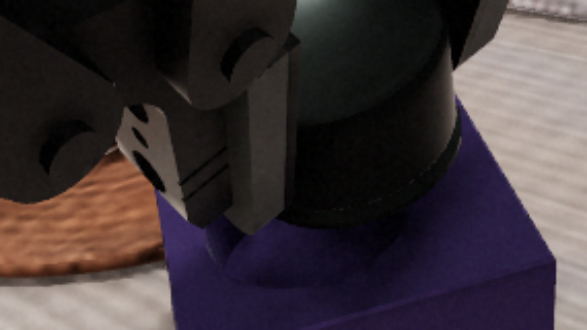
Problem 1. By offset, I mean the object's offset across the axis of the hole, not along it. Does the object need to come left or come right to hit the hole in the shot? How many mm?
Left, 7.9 mm
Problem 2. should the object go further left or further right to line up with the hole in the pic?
further left
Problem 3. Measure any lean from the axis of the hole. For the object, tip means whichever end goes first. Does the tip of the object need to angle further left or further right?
Further left
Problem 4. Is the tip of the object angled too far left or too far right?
Too far right
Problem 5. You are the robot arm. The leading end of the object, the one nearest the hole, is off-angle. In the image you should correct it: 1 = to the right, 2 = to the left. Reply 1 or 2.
2
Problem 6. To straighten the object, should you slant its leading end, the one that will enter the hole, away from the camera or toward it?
toward
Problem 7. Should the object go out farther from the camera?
No
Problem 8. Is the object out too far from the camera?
Yes
